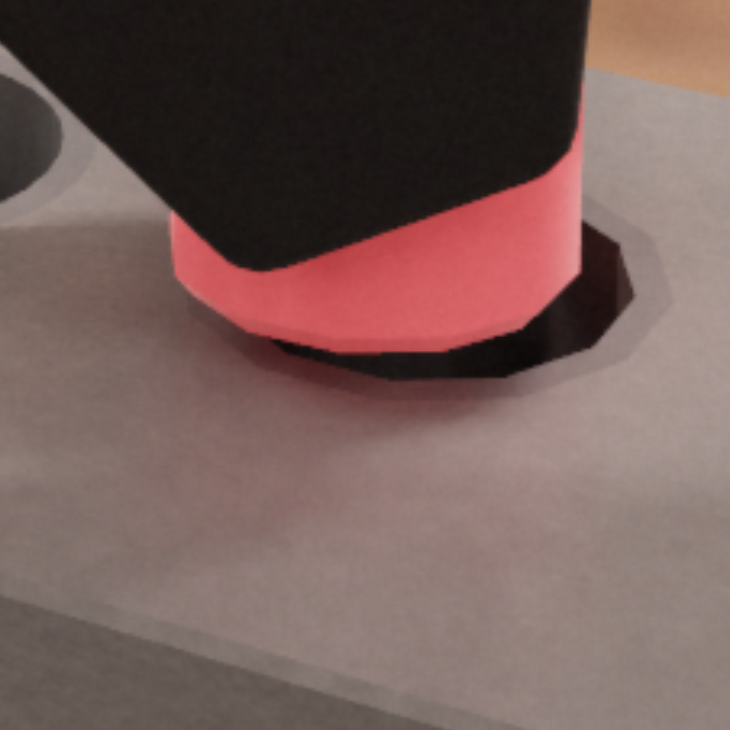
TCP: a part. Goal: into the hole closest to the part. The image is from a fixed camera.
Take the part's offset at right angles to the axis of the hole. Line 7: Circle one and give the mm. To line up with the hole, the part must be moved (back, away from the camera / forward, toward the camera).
Back, away from the camera, 3.6 mm

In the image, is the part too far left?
Yes

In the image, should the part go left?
No

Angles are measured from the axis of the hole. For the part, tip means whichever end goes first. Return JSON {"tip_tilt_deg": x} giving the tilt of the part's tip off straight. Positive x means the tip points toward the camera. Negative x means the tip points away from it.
{"tip_tilt_deg": 4.8}

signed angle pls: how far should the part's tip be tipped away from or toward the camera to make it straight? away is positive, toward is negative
+4.8°

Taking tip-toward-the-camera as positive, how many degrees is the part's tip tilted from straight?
4.8 degrees
